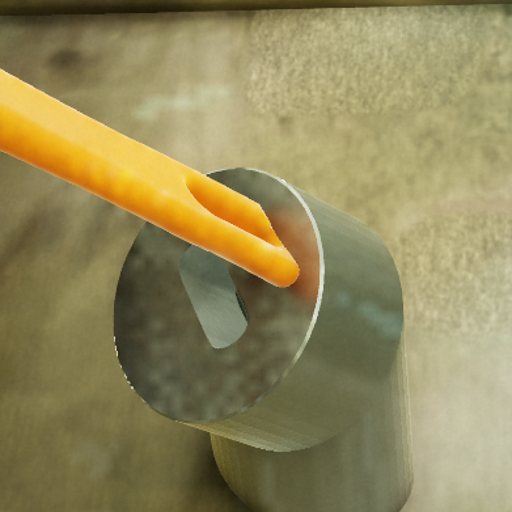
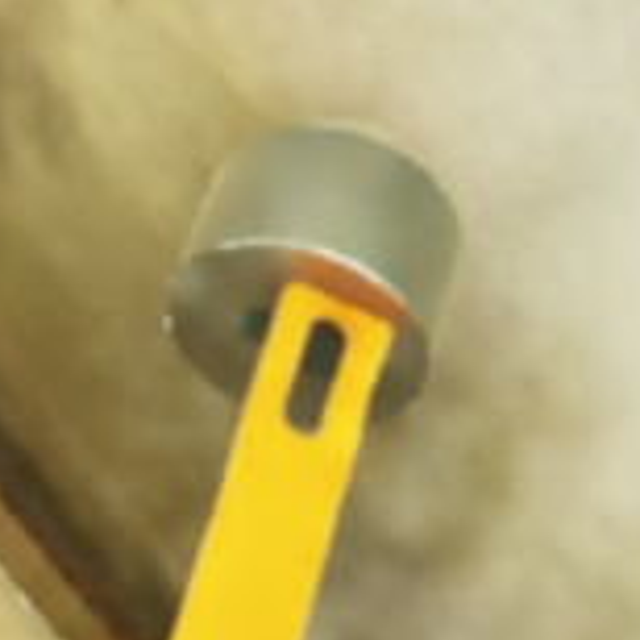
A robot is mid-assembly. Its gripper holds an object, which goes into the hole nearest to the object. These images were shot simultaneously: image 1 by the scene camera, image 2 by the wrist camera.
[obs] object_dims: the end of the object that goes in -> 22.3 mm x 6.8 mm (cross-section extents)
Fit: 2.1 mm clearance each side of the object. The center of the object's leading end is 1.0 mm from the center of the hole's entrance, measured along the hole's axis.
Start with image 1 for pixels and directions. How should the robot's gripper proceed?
Twist the object 6° clockwise, as seen from its tail end. Move the object 13.6 mm down in the image and 11.1 mm away from the camera. Then slide it straight in.
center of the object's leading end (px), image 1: (273, 248)
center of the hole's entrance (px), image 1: (212, 292)
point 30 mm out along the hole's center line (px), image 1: (120, 254)
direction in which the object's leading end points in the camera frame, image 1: [0.61, 0.27, 0.75]
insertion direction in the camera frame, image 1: [0.62, 0.27, 0.73]
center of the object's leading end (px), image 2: (339, 306)
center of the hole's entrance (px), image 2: (294, 345)
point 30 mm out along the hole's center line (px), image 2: (253, 465)
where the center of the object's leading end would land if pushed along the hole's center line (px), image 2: (340, 303)
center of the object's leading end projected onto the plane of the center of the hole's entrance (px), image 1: (275, 249)

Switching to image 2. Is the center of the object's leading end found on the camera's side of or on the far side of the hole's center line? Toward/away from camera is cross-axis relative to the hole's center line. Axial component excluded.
camera's side
